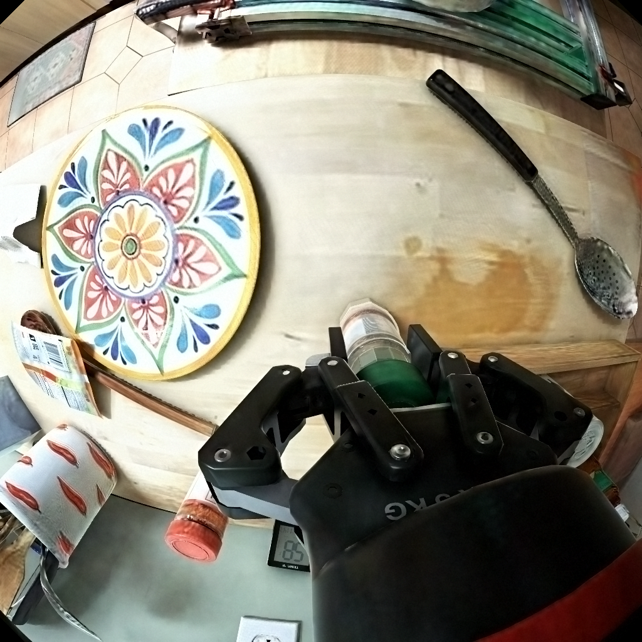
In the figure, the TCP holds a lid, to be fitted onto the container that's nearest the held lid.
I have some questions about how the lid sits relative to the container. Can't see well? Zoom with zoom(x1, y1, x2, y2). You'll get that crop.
zoom(310, 350, 450, 490)
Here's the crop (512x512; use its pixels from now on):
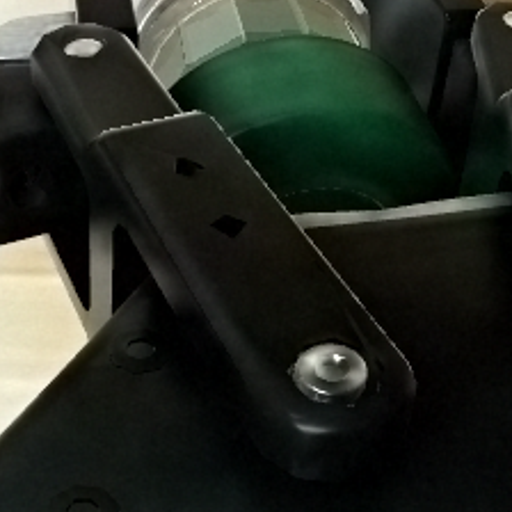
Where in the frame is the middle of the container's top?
(273, 138)
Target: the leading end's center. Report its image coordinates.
(278, 157)
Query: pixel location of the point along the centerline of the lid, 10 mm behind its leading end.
(293, 206)
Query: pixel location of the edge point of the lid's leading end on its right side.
(419, 111)
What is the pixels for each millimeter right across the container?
7.1
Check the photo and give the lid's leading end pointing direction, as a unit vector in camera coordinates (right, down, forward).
[-0.01, -0.44, 0.90]
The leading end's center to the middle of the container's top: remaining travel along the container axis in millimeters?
8.5 mm
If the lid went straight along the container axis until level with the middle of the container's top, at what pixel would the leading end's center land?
(269, 125)
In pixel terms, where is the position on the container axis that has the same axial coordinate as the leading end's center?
(282, 170)
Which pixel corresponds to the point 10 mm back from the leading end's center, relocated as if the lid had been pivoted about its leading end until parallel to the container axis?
(290, 197)
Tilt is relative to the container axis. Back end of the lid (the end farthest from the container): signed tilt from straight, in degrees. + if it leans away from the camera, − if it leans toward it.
8.9°
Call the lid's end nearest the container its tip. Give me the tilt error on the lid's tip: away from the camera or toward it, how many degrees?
Toward the camera, 8.9°
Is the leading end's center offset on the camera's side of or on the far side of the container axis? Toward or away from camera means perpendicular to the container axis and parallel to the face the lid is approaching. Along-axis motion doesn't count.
camera's side
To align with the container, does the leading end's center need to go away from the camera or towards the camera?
away
